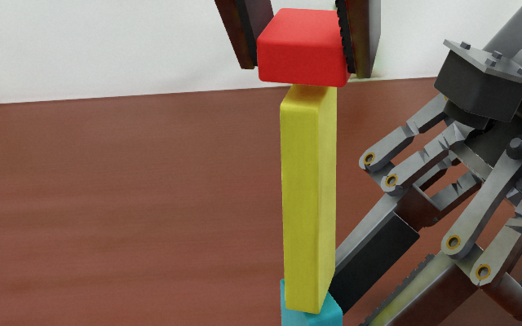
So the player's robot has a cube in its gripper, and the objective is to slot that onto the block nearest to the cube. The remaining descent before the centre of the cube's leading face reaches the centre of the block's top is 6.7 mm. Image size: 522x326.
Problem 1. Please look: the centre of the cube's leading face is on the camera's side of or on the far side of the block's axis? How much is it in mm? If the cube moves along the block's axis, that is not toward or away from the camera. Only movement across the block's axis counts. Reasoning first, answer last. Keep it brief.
Leading end at (311, 66), block at (309, 87)
Gap along the axis ≈ 6.7 mm
Pushed straight on, it lands at (312, 84)
Its miss has a component of 3.1 px away from the camera
Scale that way ≈ 1.33 px/mm
Offset = 3.1 / 1.33 = 2.3 mm
So: far side, 2.3 mm

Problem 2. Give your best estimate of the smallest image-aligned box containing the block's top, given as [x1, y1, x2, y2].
[278, 68, 337, 108]

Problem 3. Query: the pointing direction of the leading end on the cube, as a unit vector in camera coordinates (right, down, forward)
[0.06, 0.86, 0.51]

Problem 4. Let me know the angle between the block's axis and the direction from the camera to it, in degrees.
63°

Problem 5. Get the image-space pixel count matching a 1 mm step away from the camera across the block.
1.3

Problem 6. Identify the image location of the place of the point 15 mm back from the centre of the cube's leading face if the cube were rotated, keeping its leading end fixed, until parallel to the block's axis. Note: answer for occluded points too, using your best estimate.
(311, 25)

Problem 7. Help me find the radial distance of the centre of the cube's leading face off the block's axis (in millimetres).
2.5 mm
